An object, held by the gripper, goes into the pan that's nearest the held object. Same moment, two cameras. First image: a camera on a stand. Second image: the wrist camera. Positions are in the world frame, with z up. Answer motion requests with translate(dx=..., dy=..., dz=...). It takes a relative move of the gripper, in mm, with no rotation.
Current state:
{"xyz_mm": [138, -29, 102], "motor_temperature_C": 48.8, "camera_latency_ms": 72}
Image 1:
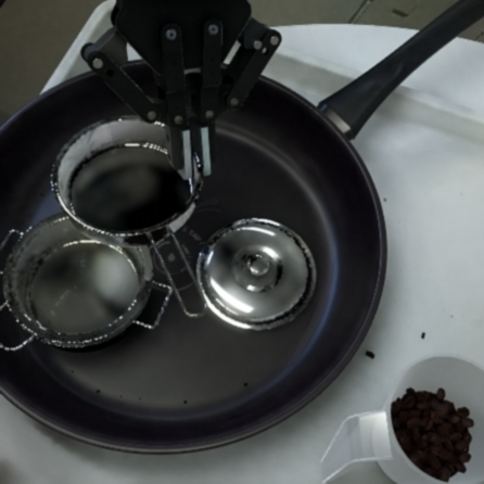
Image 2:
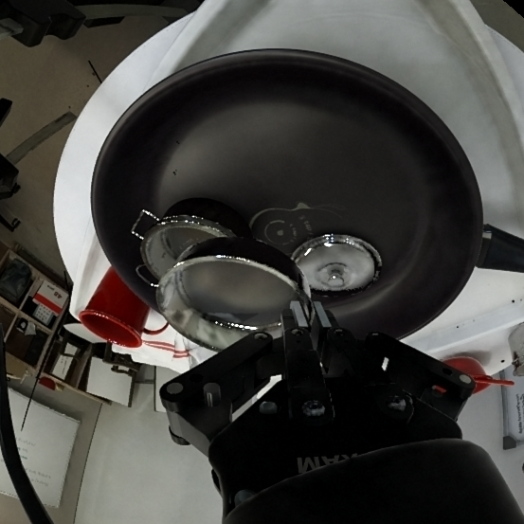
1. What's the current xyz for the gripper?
[138, -29, 102]
